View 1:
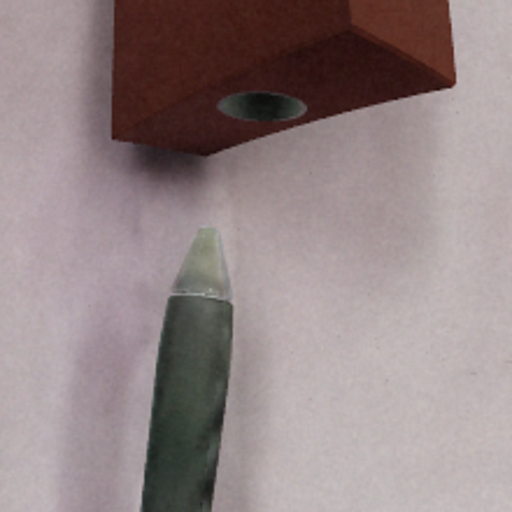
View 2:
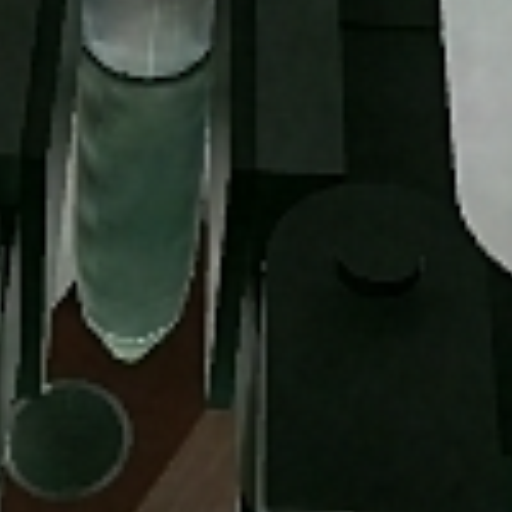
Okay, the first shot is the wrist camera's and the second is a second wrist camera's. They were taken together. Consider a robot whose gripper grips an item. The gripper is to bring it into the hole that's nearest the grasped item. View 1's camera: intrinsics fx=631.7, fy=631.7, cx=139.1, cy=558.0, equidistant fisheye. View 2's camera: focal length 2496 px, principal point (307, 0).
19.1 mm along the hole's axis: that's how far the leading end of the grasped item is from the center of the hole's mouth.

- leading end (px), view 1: (209, 228)
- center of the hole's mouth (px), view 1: (261, 107)
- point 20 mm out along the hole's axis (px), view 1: (261, 237)
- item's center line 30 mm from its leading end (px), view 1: (185, 436)
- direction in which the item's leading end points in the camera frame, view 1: [0.10, -0.94, -0.33]
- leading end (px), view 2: (129, 346)
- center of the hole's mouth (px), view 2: (65, 438)
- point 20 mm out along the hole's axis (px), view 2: (47, 344)
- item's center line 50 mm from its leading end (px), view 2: (145, 46)
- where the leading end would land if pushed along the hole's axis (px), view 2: (141, 436)
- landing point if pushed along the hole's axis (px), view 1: (209, 104)
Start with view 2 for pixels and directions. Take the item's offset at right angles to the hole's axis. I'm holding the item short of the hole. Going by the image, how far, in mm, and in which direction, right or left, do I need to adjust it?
7.2 mm, left
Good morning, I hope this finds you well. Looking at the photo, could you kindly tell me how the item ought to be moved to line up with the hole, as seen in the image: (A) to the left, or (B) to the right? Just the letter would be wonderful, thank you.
A
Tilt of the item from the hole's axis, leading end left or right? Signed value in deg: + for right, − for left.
-5
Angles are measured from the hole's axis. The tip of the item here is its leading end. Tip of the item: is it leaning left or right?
Left.
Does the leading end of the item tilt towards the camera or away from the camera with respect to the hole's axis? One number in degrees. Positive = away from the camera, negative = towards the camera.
2
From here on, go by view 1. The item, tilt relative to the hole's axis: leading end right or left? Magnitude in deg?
right, 5°
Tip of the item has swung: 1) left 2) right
2
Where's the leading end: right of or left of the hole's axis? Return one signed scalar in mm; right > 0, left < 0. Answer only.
-7.3
